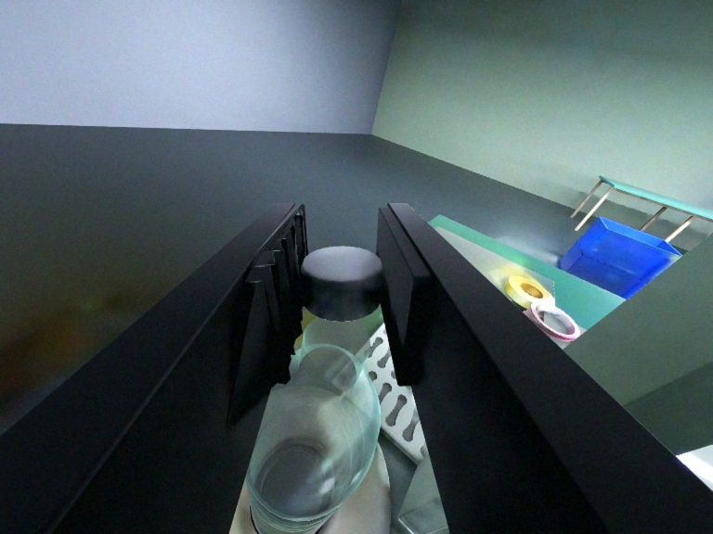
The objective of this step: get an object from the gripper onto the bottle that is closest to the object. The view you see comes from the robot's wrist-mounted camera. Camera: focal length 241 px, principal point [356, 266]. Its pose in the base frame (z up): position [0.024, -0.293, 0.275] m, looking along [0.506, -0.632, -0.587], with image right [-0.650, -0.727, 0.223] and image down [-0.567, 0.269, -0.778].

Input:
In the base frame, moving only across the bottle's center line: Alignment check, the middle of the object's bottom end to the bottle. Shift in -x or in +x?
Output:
-x
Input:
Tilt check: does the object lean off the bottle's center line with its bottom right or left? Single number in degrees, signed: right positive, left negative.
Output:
+13
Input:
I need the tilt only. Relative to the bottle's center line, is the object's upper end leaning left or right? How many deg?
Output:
Left, 13°
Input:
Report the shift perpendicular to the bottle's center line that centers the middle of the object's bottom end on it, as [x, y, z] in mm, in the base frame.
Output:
[-7.0, 5.3, 0.0]
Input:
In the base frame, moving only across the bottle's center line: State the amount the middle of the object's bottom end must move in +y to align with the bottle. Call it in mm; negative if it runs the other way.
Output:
+5.3
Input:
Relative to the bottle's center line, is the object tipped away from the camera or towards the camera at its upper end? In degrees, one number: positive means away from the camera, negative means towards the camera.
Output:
+9
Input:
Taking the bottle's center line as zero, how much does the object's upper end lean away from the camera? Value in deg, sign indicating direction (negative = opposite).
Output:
+9
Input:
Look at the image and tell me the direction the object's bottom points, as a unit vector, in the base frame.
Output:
[-0.26, -0.03, -0.96]
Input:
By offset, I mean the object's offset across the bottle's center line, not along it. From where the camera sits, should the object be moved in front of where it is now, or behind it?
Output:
in front
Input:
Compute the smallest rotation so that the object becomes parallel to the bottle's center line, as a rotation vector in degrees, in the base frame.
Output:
[1, -15, 0]
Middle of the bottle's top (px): [337, 339]
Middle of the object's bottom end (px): [342, 299]
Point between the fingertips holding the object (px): [342, 244]
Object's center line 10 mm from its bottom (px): [342, 272]
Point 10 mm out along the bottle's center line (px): [343, 319]
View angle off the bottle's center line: 37°
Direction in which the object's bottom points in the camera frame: [-0.02, 0.89, 0.45]
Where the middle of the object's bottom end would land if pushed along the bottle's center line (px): [337, 318]
